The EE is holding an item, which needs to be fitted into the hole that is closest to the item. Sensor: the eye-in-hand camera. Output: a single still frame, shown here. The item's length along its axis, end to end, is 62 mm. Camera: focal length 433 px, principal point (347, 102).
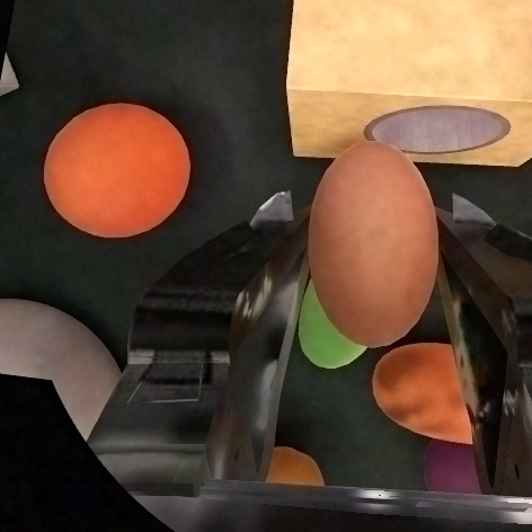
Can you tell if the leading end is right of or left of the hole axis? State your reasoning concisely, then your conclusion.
Leading end at (372, 144), hole at (435, 133)
Gap along the axis ≈ 3.8 mm
Pushed straight in, it lands at (372, 133)
Its miss has a component of 62.4 px left
Scale that way ≈ 2.88 px/mm
Offset = 62.4 / 2.88 = 21.7 mm
So: left

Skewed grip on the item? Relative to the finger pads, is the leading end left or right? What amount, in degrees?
1° left

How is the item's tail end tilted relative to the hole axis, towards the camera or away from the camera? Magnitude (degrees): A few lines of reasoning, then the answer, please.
If it were straight, the item would be seen about 71° from end-on
It's seen about 64° from end-on
Its tail end leans 71 - 64 = 7° towards the camera, so its leading end points away from the camera
So: 7° towards

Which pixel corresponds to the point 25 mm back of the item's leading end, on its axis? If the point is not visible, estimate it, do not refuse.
(373, 215)

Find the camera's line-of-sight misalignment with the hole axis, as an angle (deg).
69

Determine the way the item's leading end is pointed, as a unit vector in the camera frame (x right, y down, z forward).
[0.03, -0.86, 0.52]

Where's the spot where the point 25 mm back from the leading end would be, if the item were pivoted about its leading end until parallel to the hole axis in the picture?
(373, 217)
